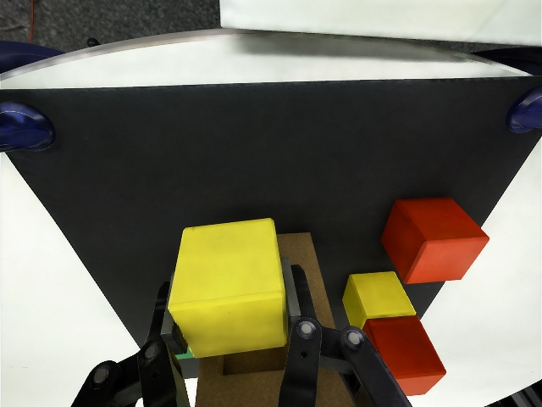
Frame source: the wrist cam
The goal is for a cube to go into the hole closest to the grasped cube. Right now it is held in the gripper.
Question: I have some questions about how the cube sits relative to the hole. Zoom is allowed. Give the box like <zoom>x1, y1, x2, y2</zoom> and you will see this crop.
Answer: <zoom>100, 187, 320, 407</zoom>
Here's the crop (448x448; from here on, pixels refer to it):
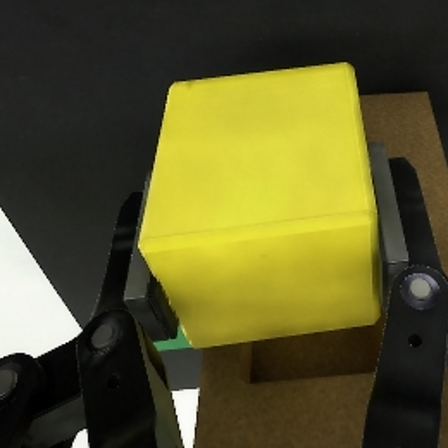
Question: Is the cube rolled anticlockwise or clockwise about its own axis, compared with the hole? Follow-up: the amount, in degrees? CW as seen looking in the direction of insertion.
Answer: 1.1° anticlockwise
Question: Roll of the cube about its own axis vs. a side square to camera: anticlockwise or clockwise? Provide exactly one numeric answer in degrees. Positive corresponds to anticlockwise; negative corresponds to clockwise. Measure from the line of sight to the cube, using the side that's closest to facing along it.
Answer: -11.6
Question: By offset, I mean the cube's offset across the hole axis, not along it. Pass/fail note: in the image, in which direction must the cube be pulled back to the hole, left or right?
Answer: Right
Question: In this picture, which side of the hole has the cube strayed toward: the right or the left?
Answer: It has strayed toward the left.
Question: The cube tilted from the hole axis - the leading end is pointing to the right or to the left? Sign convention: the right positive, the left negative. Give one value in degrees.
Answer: 3.9
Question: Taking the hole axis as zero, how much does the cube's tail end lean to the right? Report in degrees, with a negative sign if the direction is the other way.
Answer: -3.9
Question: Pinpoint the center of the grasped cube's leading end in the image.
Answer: (284, 250)
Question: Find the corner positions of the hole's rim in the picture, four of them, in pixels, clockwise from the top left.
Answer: (248, 217), (397, 207), (425, 368), (238, 384)
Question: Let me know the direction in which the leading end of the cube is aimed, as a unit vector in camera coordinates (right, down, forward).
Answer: [0.06, 0.77, 0.63]
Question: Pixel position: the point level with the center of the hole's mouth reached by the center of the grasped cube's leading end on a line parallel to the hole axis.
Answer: (289, 289)
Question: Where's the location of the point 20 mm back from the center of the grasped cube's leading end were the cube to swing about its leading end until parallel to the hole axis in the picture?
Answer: (279, 210)
